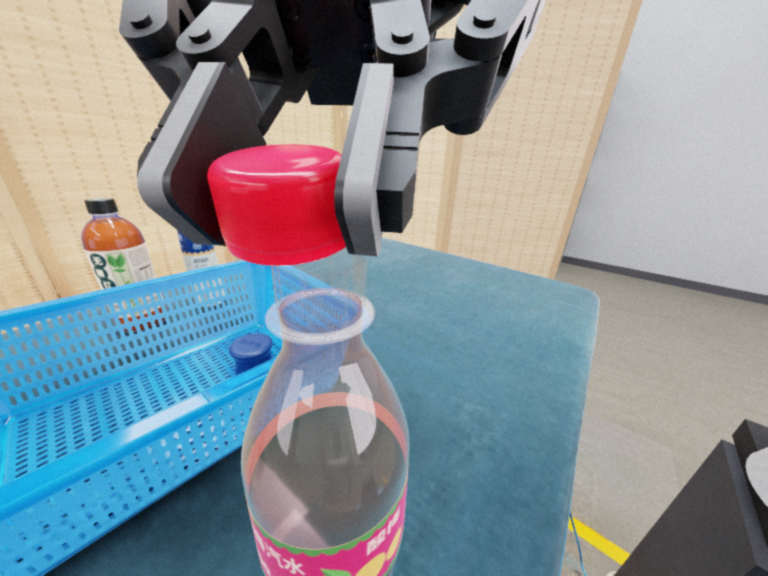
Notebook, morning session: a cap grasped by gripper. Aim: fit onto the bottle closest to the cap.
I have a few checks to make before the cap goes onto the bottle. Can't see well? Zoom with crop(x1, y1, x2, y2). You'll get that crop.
crop(170, 100, 420, 350)
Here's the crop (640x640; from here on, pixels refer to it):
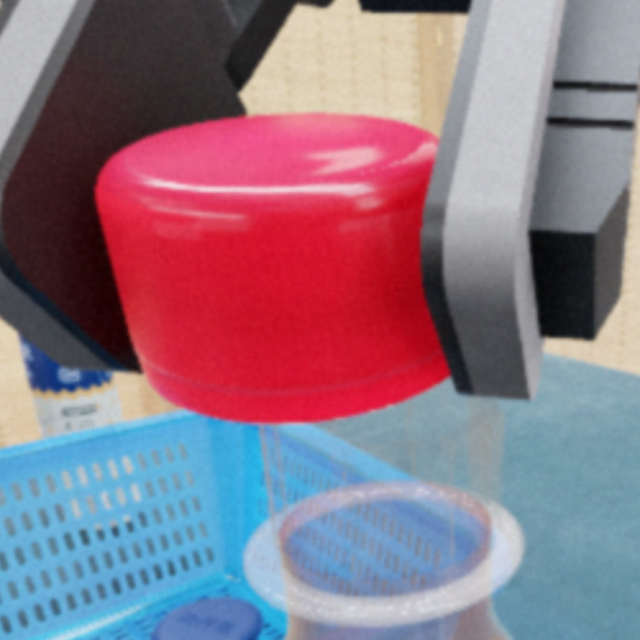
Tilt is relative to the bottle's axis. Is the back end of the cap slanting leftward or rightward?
It slants leftward.
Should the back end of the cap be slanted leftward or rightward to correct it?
It should be slanted rightward.
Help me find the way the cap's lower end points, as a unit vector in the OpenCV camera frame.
[-0.01, 0.79, 0.62]
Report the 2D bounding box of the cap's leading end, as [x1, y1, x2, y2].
[145, 274, 481, 428]
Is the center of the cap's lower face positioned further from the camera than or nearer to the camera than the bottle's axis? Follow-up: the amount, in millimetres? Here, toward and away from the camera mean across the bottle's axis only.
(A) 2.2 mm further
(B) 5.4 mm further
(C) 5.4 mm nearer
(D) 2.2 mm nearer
D
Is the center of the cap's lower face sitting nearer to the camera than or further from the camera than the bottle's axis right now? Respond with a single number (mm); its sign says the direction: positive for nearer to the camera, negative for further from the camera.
2.2
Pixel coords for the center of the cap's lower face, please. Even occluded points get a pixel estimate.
(320, 338)
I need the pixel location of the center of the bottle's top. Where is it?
(381, 403)
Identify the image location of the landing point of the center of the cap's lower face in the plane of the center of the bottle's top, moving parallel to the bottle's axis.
(327, 413)
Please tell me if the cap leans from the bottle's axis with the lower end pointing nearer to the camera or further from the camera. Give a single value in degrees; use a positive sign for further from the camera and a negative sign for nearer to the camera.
12.0
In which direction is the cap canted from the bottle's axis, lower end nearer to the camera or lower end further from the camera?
further
